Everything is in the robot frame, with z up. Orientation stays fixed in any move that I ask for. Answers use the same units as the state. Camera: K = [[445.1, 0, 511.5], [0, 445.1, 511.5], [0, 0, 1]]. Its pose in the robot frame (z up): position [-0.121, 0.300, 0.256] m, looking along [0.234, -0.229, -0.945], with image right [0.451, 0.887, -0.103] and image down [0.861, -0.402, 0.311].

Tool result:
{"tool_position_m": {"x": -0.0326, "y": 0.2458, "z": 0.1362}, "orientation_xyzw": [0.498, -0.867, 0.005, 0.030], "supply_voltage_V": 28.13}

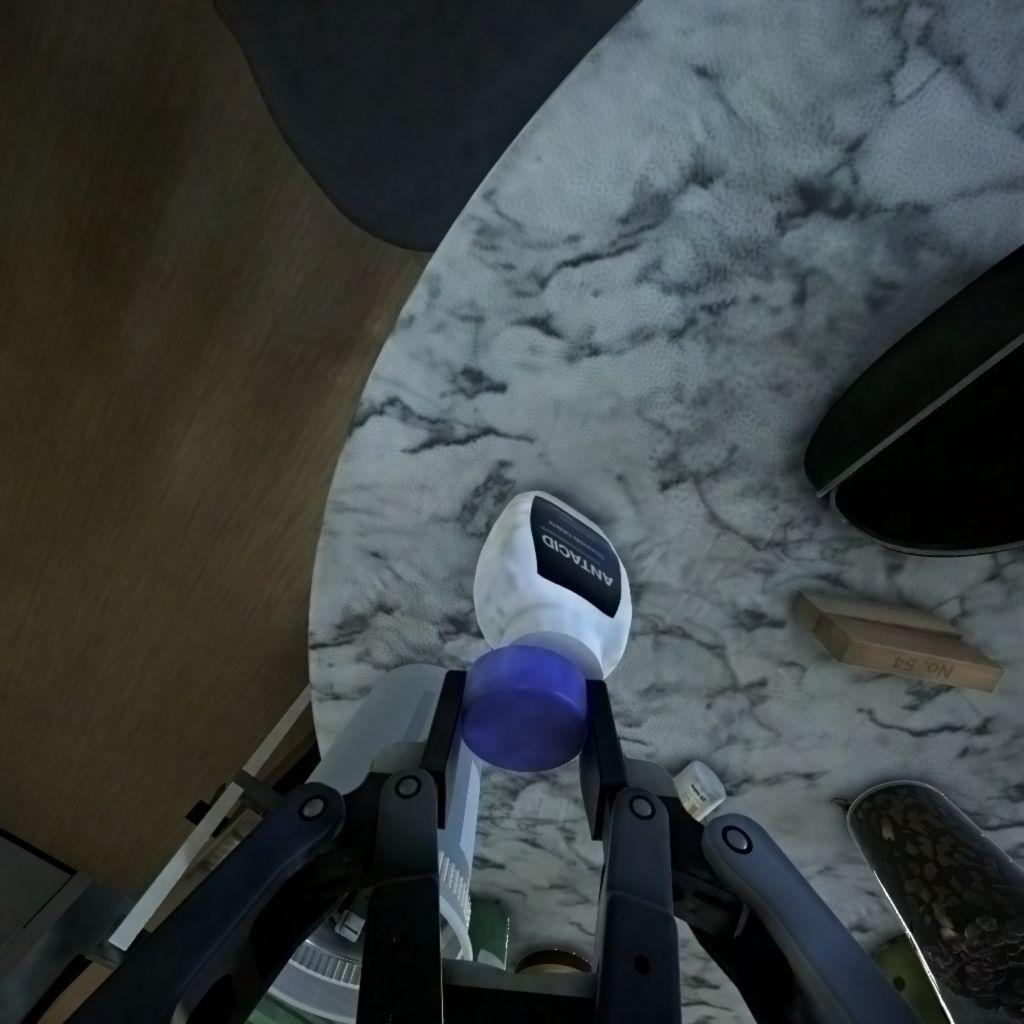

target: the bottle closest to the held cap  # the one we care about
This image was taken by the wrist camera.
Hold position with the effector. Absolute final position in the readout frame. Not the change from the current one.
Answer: {"x": -0.0326, "y": 0.2458, "z": 0.1362}
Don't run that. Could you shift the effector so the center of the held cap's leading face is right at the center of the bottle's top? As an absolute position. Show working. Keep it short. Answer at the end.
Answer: Now at {"x": -0.0326, "y": 0.2458, "z": 0.1362}
Move by {"x": 0.0020, "y": 0.0071, "z": -0.0045}
x: -0.0326 + 0.0020 = -0.0306
y: 0.2458 + 0.0071 = 0.2529
z: 0.1362 - 0.0045 = 0.1317
Answer: {"x": -0.0306, "y": 0.2529, "z": 0.1317}
